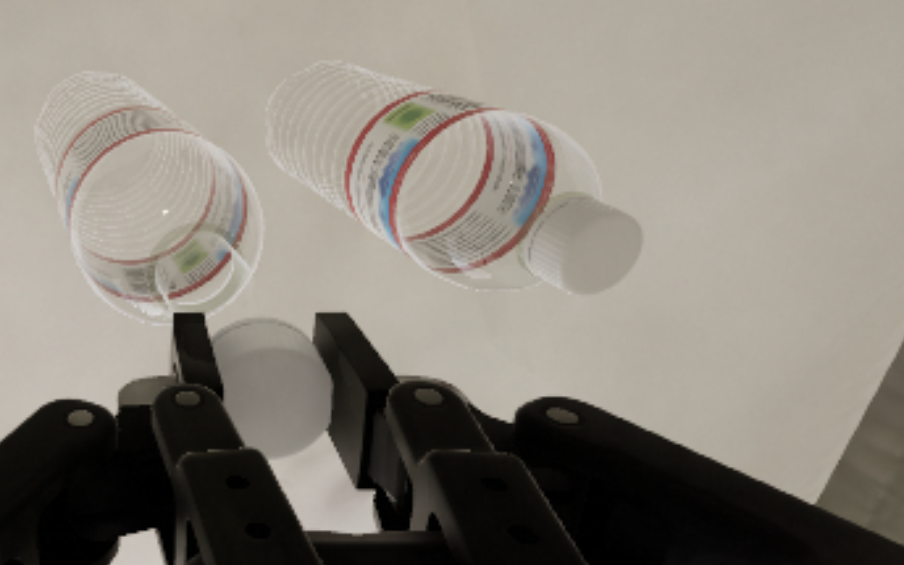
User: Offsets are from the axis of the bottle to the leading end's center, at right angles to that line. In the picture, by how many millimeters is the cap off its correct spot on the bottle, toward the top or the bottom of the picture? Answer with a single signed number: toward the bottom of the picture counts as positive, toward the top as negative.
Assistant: +1.9 mm
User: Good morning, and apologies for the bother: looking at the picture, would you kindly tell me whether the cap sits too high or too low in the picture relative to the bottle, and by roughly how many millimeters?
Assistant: Too low, by 1.9 mm
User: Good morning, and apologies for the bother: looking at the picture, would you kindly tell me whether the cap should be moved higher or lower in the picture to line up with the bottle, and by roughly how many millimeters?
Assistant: Higher, by 1.9 mm
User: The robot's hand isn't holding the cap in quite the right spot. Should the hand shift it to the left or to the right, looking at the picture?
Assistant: It should shift it to the right.
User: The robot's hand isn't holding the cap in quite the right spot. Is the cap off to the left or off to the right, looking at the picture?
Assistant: It's off to the left.
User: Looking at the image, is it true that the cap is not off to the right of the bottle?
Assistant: Yes
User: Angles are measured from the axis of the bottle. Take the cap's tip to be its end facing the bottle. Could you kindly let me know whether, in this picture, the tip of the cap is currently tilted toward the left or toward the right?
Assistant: The tip is tilted toward the right.
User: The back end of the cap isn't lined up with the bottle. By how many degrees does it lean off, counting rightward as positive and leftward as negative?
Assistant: -12°
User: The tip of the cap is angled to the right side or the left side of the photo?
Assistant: It is angled to the right side.
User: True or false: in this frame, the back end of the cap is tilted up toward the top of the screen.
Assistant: True
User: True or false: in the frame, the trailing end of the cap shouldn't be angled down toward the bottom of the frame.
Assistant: False
